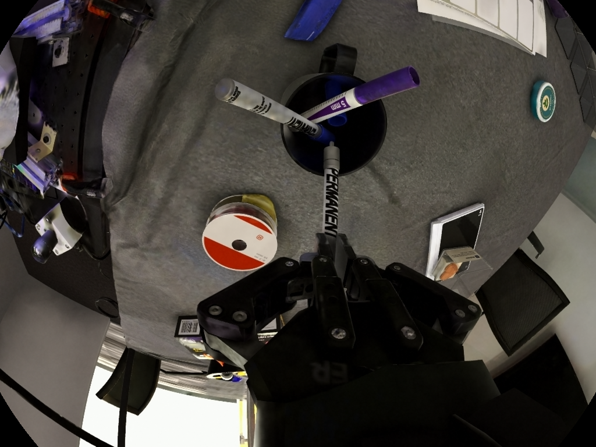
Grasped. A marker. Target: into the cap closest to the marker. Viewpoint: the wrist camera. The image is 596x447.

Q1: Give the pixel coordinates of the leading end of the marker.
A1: (331, 141)
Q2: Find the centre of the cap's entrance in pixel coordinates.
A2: (337, 120)
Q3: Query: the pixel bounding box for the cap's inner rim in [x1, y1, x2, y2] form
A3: [329, 116, 345, 125]
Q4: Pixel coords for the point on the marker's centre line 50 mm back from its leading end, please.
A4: (330, 198)
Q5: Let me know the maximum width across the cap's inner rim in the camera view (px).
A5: 16 px
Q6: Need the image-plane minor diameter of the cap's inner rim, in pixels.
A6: 9 px
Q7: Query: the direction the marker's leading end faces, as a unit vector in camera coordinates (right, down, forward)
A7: [0.06, -0.98, 0.17]
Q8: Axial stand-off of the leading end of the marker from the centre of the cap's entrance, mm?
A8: 22.1 mm
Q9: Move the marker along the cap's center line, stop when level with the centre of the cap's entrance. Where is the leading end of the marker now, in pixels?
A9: (329, 120)
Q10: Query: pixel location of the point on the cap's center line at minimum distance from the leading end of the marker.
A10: (340, 141)
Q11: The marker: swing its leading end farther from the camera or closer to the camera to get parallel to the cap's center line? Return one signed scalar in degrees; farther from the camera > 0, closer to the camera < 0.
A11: 1
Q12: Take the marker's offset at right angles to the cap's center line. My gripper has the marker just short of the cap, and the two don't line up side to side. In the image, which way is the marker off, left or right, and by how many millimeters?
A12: Left, 6.9 mm
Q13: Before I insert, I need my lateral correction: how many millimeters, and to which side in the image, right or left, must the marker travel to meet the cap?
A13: 6.9 mm, right
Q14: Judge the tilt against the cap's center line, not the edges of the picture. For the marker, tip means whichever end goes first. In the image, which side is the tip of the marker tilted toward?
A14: Right
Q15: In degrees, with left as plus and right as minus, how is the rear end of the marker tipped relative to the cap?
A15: +5°
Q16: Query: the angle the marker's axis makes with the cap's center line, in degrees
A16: 5°
